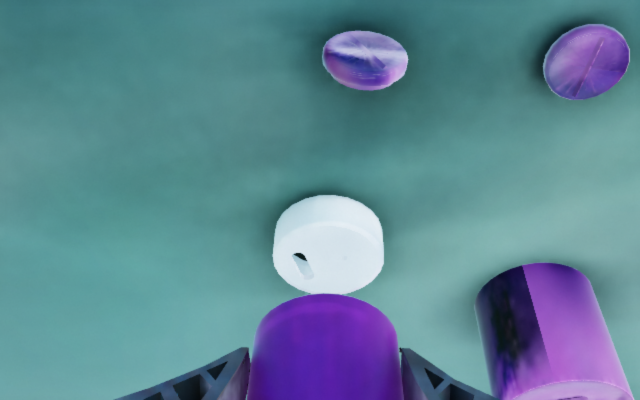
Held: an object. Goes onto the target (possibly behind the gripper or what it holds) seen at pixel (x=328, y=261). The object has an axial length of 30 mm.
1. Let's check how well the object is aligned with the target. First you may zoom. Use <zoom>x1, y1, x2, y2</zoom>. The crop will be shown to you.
<zoom>170, 100, 470, 400</zoom>
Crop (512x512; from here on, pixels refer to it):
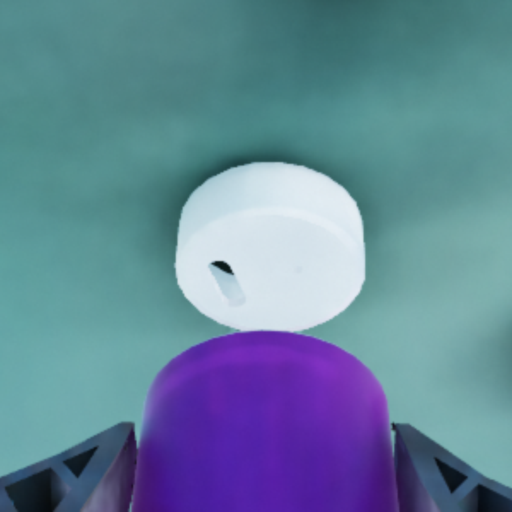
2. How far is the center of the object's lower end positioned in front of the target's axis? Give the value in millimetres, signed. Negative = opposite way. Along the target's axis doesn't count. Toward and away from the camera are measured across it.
-4
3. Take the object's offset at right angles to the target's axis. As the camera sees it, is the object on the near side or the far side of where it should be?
the far side
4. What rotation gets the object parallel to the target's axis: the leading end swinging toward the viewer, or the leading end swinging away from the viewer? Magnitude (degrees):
Toward, 5°
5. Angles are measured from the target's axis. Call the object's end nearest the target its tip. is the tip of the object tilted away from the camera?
yes
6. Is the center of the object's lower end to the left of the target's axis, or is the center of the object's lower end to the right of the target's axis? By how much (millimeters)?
0 mm
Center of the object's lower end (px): (265, 414)
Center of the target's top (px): (270, 275)
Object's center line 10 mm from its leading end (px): (265, 489)
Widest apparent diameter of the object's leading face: 244 px
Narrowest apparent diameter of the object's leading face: 161 px
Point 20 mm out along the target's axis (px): (269, 414)
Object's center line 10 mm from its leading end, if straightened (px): (264, 494)
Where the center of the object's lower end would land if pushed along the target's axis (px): (267, 297)
